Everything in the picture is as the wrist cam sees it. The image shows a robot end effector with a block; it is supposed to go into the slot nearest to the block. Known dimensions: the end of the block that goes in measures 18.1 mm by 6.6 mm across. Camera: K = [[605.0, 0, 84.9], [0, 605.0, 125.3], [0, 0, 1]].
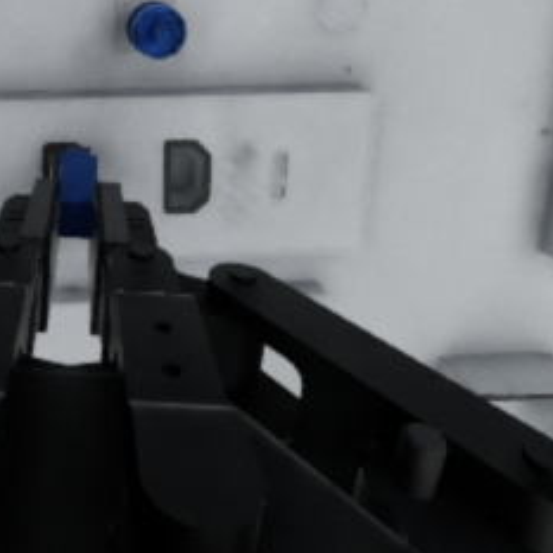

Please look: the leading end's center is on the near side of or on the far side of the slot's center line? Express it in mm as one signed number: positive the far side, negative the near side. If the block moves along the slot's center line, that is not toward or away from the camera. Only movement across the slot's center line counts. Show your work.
Leading end at (76, 175), slot at (62, 181)
Gap along the axis ≈ 6.2 mm
Pushed straight in, it lands at (76, 168)
Its miss has a component of 13.0 px to the near side
Scale that way ≈ 3.2 px/mm
Offset = 13.0 / 3.2 = 4.1 mm
Answer: -4.1
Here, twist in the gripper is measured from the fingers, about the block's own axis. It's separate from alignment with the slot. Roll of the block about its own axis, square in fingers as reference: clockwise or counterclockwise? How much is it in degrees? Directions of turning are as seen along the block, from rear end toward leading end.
1° clockwise
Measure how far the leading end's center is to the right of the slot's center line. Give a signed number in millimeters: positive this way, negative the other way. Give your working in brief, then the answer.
Leading end at (76, 175), slot at (62, 181)
Gap along the axis ≈ 6.2 mm
Pushed straight in, it lands at (76, 168)
Its miss has a component of 13.7 px right
Scale that way ≈ 3.37 px/mm
Offset = 13.7 / 3.37 = 4.1 mm
Answer: 4.1
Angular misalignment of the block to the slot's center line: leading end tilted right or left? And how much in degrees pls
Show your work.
Leading end at (76, 175)
20 mm back along its center line: (76, 207)
If it were straight, that would be at (77, 200)
The difference has a component of 1.0 px left
At about 3.93 px/mm, that's 1.0 / 3.93 = 0.3 mm
Its rear end leans asin(0.3 / 20) = 1° that way, so its leading end points right
Answer: 1° right
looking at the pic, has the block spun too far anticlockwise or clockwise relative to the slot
clockwise
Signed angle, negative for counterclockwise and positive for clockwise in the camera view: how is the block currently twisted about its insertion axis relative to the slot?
6°
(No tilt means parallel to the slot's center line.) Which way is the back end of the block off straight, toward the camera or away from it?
Away from the camera, by 5°.
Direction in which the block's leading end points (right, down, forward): [-0.01, -0.33, 0.94]
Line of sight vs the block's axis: 24°
